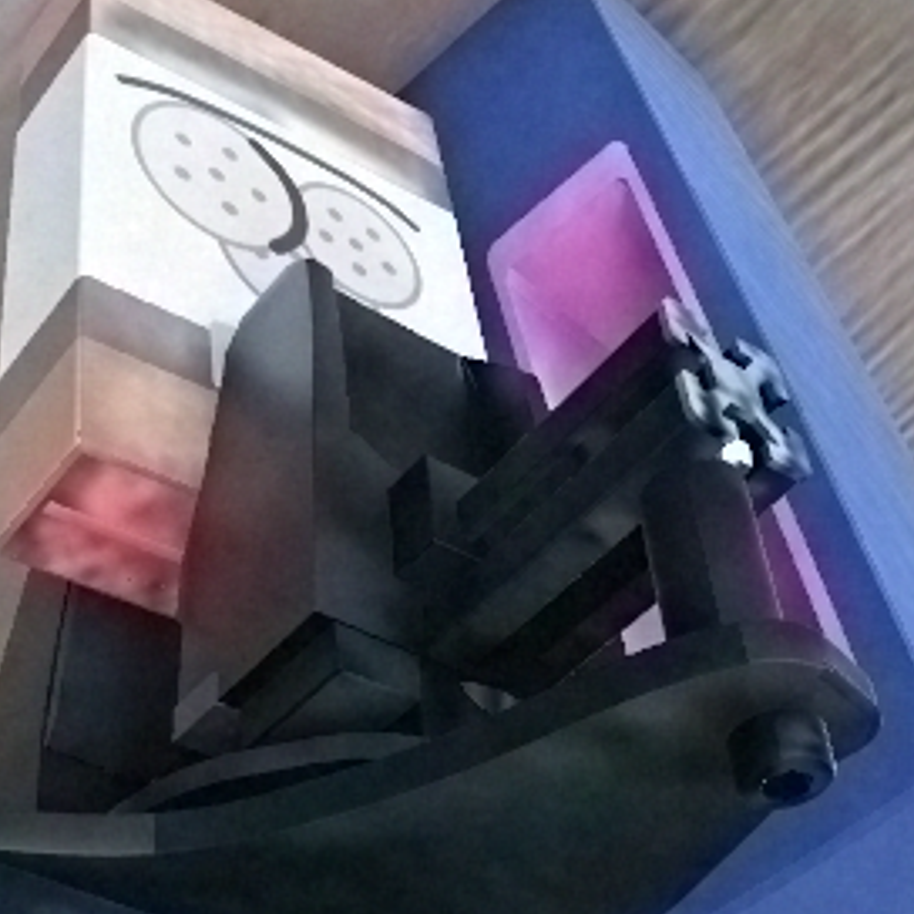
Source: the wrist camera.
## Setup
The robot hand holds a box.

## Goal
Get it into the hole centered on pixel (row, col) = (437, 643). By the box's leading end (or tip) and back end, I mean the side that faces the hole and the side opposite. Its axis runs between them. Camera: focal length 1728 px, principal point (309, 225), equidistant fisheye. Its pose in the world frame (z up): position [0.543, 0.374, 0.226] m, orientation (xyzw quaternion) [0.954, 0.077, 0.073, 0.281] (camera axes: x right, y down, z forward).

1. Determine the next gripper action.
Tilt the box's back end 11 degrees toward the top of the picture, pivoting on its leading end. Roll it 5 degrees counterclockwise, as seen from its back end. Shift the box 0.79 cm toward the top of the picture and 1.48 cm to the near side. Then slide it straight in.
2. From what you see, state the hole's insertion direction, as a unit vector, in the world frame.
[0.83, -0.56, 0.00]
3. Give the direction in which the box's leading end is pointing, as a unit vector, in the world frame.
[0.92, -0.39, -0.05]
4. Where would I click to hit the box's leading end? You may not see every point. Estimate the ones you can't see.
(436, 374)
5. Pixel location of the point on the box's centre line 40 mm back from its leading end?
(104, 223)
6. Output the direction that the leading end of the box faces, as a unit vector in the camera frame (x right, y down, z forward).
[0.82, 0.39, 0.42]
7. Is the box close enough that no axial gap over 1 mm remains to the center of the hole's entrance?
no
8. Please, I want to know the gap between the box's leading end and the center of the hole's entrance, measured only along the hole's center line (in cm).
1.52 cm
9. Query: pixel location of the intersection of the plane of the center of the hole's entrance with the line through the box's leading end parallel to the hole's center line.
(529, 444)
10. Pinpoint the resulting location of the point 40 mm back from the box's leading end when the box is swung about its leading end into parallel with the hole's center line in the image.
(150, 157)
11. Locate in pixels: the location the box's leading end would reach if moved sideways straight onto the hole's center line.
(549, 362)
